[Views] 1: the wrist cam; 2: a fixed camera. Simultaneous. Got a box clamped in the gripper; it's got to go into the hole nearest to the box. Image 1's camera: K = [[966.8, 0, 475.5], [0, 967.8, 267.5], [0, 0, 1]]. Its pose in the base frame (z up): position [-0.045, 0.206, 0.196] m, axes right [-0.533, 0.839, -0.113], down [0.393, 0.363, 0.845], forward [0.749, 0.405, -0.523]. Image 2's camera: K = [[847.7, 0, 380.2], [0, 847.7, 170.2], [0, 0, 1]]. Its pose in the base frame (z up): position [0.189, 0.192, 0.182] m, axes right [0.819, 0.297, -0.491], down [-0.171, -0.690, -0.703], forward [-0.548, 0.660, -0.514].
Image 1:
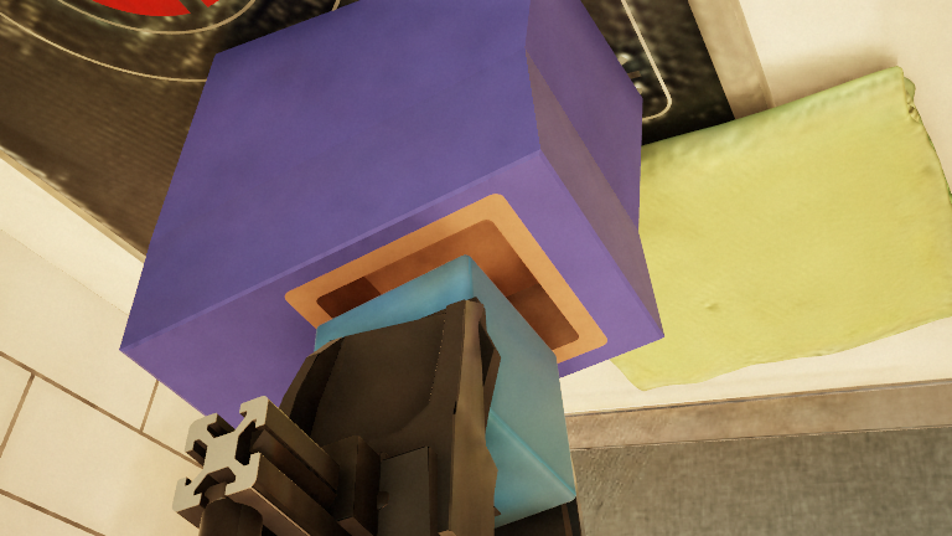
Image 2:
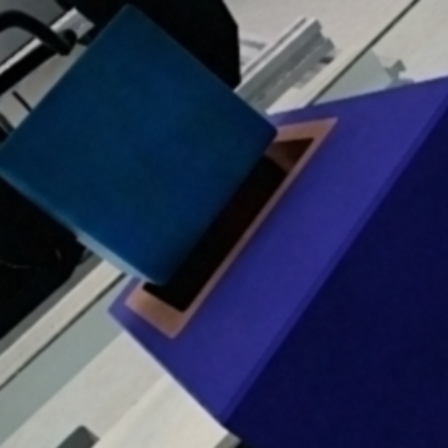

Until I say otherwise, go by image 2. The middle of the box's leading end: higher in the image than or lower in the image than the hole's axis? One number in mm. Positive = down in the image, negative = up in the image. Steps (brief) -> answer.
Leading end at x=198, y=206, hole at x=222, y=218
Gap along the axis ≈ 4.8 mm
Pushed straight in, it lands at x=221, y=224
Its miss has a component of 5.7 px down in the image
Scale that way ≈ 6.02 px/mm
Offset = 5.7 / 6.02 = 0.9 mm
Answer: 0.9
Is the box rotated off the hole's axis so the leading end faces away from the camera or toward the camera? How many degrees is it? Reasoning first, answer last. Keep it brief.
If it were straight, the box would be seen about 78° from end-on
It's seen about 78° from end-on
Its rear end leans 78 - 78 = 0°
Answer: 0°
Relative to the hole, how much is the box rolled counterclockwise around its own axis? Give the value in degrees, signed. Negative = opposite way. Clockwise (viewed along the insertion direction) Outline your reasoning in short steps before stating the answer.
Across its leading end, its midline runs from x=141, y=281 to x=252, y=136
Matched to the hole, that would run from x=141, y=281 to x=253, y=136
So it's rolled about 2° counterclockwise
Answer: 2
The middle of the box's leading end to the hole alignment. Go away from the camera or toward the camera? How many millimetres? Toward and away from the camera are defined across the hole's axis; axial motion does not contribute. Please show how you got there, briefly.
Image 2: leading end at x=198, y=206, hole at x=222, y=218
Image 1: leading end at x=438, y=339, hole at x=450, y=319
Let g be the gap along the axis, d the offset away from image 2's camera, and s the offset downward in image 2
s ≈ 0.9 mm
In image 2 it looks 4.2 mm out along the axis: 0.97 g + 0.23 d = 4.2
In image 1 it looks -2.2 mm across the axis (right is positive): 0.93 d - 0.38 s = -2.2
Solving: g = 4.8 mm, d = -2.0 mm
Answer: Away, 2.0 mm
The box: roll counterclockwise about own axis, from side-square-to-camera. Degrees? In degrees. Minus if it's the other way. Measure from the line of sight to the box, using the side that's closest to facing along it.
9
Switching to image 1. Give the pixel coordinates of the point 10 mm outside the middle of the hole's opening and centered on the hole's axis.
x=452, y=363
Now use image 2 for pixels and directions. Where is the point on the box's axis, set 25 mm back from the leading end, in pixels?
x=73, y=109
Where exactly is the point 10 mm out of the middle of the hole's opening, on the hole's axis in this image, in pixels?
x=176, y=181
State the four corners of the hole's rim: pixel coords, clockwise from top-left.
x=252, y=144, x=317, y=136, x=182, y=315, x=140, y=288
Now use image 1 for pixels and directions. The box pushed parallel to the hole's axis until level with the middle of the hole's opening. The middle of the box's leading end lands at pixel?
x=438, y=319
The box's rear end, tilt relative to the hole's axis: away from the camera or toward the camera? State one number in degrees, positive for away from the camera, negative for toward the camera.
0
